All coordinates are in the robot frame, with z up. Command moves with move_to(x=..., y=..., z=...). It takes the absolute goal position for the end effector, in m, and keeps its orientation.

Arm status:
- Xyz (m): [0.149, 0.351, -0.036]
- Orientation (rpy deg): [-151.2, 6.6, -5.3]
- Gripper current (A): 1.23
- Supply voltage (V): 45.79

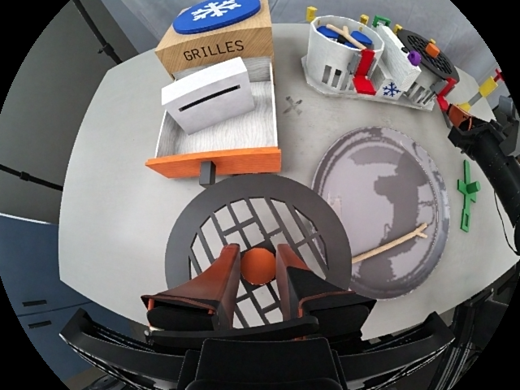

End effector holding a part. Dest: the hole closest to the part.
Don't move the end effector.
move_to(x=0.149, y=0.351, z=-0.036)
